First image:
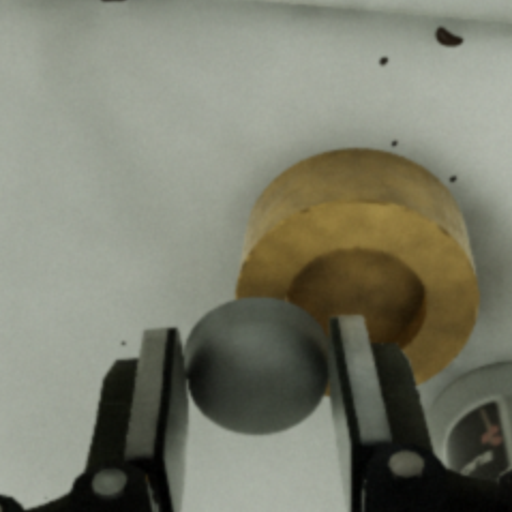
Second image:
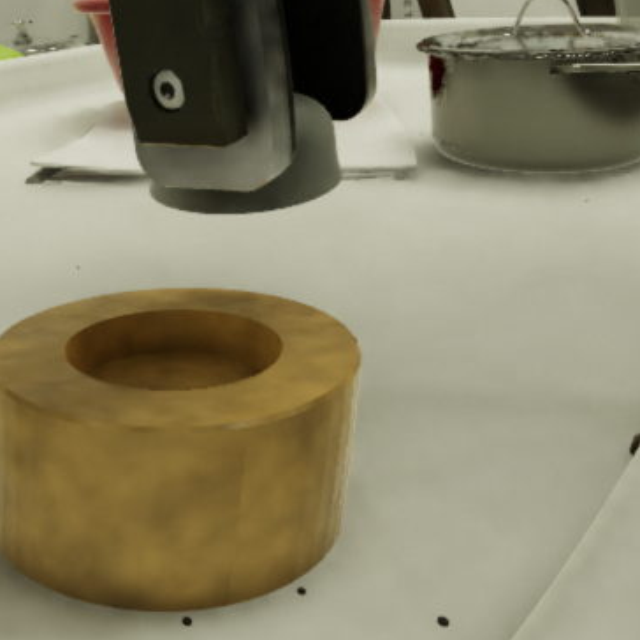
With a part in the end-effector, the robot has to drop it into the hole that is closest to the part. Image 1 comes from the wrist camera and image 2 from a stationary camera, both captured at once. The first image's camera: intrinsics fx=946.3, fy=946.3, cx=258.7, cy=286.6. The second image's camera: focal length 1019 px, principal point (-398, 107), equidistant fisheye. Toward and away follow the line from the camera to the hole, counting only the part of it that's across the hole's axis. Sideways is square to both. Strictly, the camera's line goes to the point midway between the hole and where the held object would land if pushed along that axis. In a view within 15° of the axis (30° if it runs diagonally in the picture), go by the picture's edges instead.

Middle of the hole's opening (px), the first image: (355, 307)
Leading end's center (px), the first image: (257, 357)
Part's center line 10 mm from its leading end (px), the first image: (258, 388)
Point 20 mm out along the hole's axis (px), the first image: (356, 364)
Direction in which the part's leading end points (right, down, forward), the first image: [-0.03, -0.55, 0.84]
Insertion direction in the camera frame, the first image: [0.07, -0.55, 0.83]
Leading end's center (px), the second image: (245, 180)
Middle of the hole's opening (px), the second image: (173, 346)
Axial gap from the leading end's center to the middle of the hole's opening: 18.7 mm
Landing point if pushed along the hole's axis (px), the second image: (245, 304)
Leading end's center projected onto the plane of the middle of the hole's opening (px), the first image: (263, 305)
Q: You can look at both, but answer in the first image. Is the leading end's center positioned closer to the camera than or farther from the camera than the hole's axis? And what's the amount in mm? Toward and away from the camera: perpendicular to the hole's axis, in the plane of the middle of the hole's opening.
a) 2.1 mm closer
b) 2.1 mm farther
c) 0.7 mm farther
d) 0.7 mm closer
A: c
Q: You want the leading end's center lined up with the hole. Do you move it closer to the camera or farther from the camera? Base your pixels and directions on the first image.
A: Closer
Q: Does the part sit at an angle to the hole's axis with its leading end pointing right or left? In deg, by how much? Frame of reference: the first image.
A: Left, 6°
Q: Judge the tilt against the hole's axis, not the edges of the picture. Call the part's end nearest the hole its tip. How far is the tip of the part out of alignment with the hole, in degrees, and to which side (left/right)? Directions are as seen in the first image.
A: 6 degrees, left
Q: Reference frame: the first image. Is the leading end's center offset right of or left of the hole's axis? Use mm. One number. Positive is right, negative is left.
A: -20.2
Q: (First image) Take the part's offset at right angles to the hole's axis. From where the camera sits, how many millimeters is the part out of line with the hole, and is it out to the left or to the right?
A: 20.2 mm, to the left
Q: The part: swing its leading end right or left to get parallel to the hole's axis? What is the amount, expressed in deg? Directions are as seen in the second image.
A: Left, 3°
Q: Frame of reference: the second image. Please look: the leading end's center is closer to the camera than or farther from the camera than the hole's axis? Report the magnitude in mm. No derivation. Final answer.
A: Farther, 17.3 mm
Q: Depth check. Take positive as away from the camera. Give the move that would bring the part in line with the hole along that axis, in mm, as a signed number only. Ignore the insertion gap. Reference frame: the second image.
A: -17.3
